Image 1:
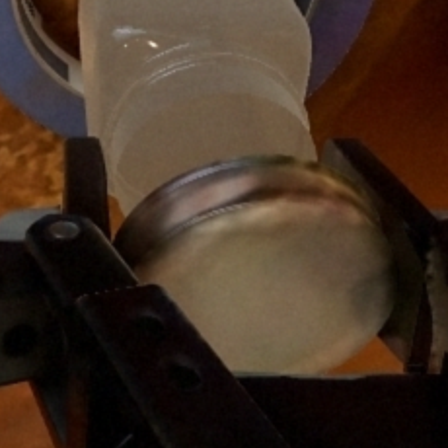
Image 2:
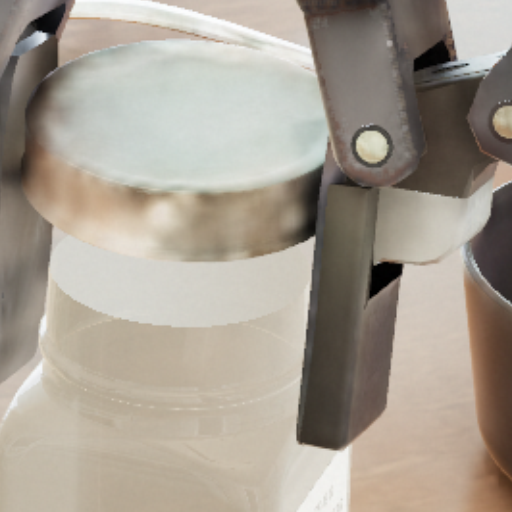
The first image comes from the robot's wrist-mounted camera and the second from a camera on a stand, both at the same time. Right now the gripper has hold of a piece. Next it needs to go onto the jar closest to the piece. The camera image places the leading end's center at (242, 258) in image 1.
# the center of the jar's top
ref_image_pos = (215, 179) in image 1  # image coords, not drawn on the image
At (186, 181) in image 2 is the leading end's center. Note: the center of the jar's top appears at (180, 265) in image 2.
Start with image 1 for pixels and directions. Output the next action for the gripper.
Tilt the piece's rear end 4° nearer to the camera, pivoting on its leading end. Move the piece 5.4 mm nearer to the camera. Then push it straight on.

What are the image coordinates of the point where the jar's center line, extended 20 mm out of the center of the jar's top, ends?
(237, 253)

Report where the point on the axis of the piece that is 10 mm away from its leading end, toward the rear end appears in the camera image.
(256, 304)

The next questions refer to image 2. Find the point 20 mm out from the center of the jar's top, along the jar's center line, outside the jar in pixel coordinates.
(183, 135)

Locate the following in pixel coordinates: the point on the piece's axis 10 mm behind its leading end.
(188, 117)

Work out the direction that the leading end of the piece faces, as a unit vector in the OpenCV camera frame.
[-0.07, 0.84, 0.53]

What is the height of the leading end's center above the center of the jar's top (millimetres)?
15.6 mm

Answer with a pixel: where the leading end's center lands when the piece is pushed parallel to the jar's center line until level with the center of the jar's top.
(183, 283)

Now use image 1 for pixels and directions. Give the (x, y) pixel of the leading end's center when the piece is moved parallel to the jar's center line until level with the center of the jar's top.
(225, 201)
